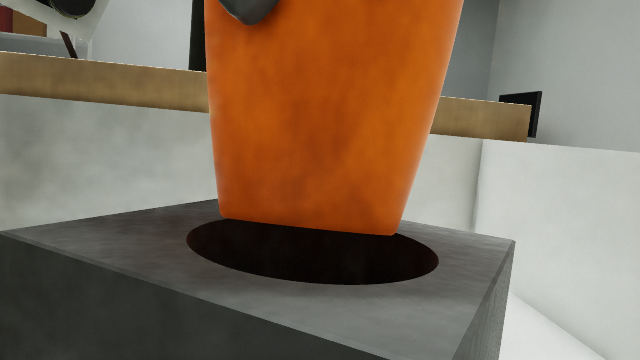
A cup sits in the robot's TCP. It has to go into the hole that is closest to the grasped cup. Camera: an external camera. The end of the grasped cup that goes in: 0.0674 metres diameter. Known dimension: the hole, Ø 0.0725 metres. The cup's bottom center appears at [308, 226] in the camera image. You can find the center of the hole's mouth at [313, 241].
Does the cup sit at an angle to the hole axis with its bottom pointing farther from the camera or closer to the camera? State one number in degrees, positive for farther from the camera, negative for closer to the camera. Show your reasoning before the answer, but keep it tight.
If it were straight, the cup would be seen about 78° from end-on
It's seen about 89° from end-on
Its upper end leans 89 - 78 = 11° farther from the camera, so its bottom points closer to the camera
Answer: -11
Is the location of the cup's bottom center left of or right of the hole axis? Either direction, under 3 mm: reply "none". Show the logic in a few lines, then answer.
Bottom at [308, 226], hole at [313, 241]
Gap along the axis ≈ 5.1 mm
Pushed straight in, it lands at [306, 243]
Its miss has a component of 6.7 px left
Scale that way ≈ 3.41 px/mm
Offset = 6.7 / 3.41 = 2.0 mm
Answer: none
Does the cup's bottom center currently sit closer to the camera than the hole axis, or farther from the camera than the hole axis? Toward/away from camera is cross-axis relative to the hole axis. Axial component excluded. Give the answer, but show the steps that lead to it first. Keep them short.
Bottom at [308, 226], hole at [313, 241]
Gap along the axis ≈ 5.1 mm
Pushed straight in, it lands at [306, 243]
Its miss has a component of 2.0 px closer to the camera
Scale that way ≈ 0.86 px/mm
Offset = 2.0 / 0.86 = 2.3 mm
Answer: closer
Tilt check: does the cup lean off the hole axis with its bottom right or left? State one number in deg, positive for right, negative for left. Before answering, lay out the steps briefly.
Bottom at [308, 226]
50 mm back along its center line: [326, 58]
If it were straight, that would be at [324, 49]
The difference has a component of 2.5 px right
At about 3.48 px/mm, that's 2.5 / 3.48 = 0.7 mm
Its upper end leans asin(0.7 / 50) = 1° that way, so its bottom points left
Answer: -1
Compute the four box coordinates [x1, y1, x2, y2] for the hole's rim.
[186, 215, 438, 284]
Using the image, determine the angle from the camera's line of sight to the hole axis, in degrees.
76°
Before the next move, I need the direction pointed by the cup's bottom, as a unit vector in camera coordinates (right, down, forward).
[-0.10, 0.99, -0.08]
